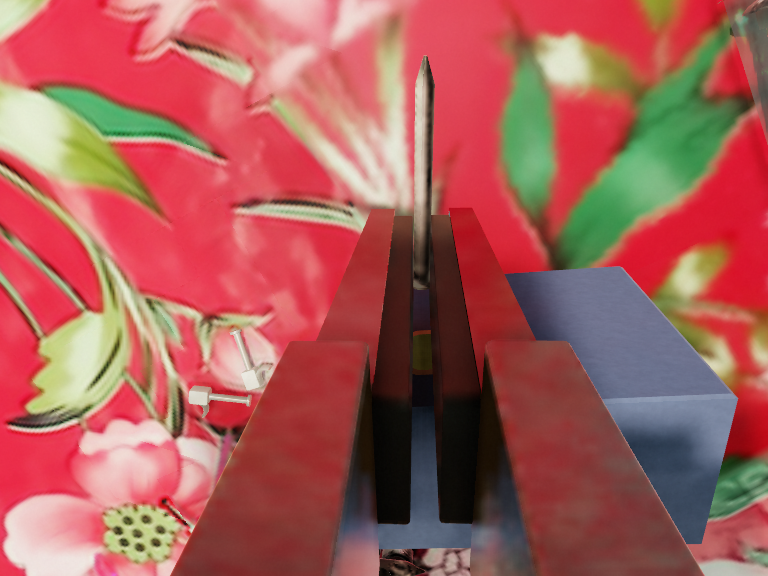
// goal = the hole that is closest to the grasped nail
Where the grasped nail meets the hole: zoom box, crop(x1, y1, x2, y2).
crop(270, 80, 640, 450)
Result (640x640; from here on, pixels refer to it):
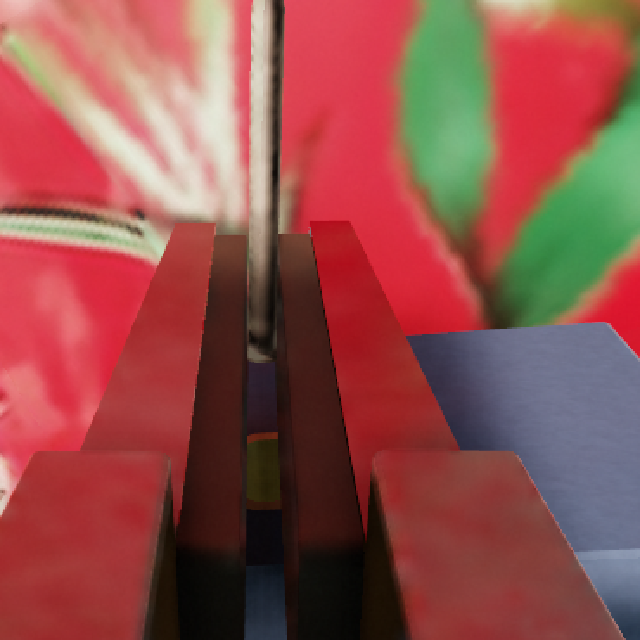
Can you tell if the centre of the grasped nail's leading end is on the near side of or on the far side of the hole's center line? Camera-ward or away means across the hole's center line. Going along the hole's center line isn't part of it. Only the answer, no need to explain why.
far side
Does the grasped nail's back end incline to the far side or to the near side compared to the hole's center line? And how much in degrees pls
near side, 6°
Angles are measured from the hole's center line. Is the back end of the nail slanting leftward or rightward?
It slants rightward.
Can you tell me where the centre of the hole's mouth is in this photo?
(272, 468)
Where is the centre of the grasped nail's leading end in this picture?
(262, 351)
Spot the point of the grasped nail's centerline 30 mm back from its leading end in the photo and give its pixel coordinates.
(267, 23)
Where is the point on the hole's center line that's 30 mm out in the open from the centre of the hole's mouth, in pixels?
(247, 137)
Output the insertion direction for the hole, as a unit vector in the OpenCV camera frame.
[0.10, 0.89, 0.44]
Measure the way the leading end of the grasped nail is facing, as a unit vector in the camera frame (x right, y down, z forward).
[0.02, 0.84, 0.54]
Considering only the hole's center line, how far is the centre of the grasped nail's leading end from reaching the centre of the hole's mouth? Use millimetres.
7.9 mm
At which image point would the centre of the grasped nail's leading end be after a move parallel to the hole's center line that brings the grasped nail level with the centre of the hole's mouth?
(267, 422)
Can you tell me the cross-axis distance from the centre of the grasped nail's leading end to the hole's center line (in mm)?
8.3 mm
